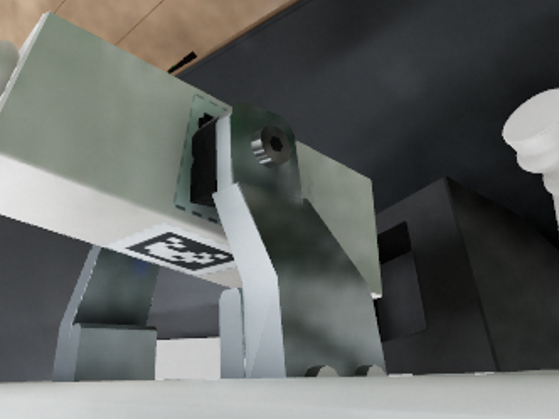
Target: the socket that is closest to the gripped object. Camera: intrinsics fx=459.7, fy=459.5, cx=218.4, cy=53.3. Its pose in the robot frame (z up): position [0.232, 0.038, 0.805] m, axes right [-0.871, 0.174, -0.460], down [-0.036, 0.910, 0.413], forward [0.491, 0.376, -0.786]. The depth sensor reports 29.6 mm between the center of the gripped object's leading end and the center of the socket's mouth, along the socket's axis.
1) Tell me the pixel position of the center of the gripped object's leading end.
x=333, y=244
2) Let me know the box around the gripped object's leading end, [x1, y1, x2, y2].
[294, 178, 384, 309]
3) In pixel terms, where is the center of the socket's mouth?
x=377, y=285
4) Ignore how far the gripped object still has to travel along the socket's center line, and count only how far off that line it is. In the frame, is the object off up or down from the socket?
up
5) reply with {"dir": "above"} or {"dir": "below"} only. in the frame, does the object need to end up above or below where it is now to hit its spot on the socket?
{"dir": "below"}
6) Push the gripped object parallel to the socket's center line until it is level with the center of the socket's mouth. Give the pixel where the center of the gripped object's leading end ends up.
x=410, y=278
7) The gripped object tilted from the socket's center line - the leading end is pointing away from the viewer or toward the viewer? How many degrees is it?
10° away
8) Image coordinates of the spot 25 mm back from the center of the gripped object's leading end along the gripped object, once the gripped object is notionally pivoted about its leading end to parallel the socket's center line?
x=261, y=212
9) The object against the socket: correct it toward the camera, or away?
away
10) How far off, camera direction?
12.7 mm too close to the camera.
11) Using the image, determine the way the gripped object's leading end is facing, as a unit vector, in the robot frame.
[-0.51, 0.70, -0.49]
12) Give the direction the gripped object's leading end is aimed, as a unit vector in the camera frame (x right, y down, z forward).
[0.79, 0.46, 0.40]
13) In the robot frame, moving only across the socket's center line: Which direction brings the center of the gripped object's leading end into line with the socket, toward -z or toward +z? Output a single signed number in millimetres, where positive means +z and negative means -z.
-1.8
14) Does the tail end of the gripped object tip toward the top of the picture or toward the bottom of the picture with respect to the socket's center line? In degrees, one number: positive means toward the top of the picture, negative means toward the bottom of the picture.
-1
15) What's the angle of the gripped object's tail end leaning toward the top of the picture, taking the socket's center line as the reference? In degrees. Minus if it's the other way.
-1
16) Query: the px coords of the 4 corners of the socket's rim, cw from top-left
x=340, y=254, x=406, y=220, x=426, y=328, x=347, y=353
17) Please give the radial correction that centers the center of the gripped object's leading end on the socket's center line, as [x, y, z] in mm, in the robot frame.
[10.5, 9.2, -1.8]
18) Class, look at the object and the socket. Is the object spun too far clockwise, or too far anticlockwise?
clockwise
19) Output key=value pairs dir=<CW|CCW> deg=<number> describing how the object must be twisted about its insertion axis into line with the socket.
dir=CCW deg=8
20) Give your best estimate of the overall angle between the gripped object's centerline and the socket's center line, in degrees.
10
